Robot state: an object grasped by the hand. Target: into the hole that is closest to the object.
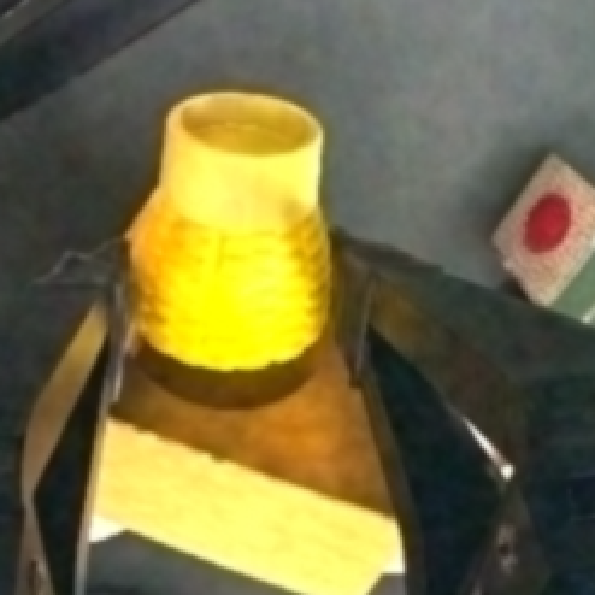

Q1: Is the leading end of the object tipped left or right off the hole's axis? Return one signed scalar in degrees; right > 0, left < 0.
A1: 2

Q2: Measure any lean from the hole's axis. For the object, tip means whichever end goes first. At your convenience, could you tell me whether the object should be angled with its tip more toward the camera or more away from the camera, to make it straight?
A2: Away

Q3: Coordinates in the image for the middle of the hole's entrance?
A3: [225, 324]

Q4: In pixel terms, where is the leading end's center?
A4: [225, 307]

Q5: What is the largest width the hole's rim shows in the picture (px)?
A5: 203 px

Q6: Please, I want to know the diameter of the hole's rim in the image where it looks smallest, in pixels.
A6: 156 px

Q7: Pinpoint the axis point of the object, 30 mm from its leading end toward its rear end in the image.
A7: [240, 169]

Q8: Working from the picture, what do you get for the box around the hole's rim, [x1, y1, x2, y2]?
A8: [123, 252, 326, 409]

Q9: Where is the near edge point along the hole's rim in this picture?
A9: [212, 409]

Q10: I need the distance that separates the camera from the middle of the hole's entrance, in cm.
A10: 15.5 cm

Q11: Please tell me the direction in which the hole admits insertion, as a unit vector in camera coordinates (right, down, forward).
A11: [-0.07, 0.73, 0.67]

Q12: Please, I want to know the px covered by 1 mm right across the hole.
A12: 5.1

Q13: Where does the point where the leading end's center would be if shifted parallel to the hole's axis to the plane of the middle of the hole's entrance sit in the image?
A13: [223, 324]

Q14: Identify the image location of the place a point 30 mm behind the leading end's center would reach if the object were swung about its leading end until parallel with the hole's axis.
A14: [243, 188]
